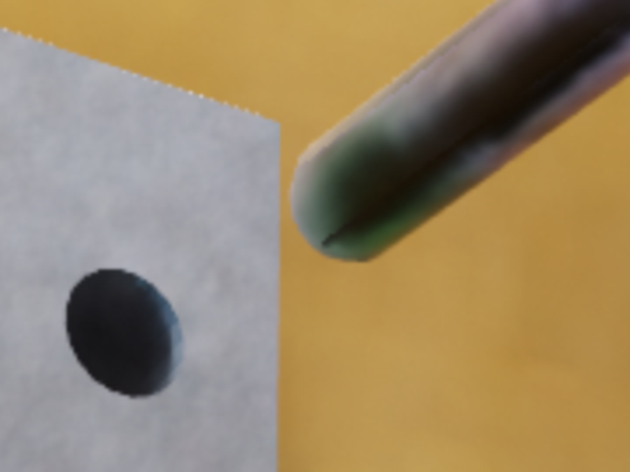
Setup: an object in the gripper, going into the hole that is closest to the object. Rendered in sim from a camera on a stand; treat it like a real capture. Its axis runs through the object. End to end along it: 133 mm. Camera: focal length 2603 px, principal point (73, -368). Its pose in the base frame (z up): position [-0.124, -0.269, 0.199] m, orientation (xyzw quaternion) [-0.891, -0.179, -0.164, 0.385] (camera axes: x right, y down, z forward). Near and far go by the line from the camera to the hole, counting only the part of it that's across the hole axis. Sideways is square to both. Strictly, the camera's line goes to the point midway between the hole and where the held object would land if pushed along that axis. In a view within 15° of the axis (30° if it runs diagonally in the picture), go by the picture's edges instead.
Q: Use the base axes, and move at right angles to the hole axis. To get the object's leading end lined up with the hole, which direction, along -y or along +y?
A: +y
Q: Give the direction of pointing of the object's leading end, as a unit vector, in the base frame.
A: [-0.12, -0.02, -0.99]
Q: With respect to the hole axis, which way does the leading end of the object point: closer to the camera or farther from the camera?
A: Closer
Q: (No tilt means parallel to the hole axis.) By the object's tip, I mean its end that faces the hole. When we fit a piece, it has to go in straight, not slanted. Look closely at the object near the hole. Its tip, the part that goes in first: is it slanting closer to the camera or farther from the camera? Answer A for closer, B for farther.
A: A
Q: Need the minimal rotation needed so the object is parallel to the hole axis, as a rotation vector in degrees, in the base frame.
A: [1, -7, 0]
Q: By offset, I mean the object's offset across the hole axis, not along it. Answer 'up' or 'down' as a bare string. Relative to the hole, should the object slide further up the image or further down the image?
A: up
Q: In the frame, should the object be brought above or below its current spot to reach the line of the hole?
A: Above
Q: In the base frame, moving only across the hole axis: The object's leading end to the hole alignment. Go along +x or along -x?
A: -x
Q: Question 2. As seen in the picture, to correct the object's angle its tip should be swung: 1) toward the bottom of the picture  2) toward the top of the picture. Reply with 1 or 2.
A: 1
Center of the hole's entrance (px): (125, 332)
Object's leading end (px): (326, 215)
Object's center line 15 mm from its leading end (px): (457, 116)
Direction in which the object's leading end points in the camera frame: [-0.54, 0.58, 0.61]
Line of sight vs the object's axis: 48.0°
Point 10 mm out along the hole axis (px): (182, 273)
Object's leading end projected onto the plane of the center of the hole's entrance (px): (155, 382)
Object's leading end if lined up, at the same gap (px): (291, 161)
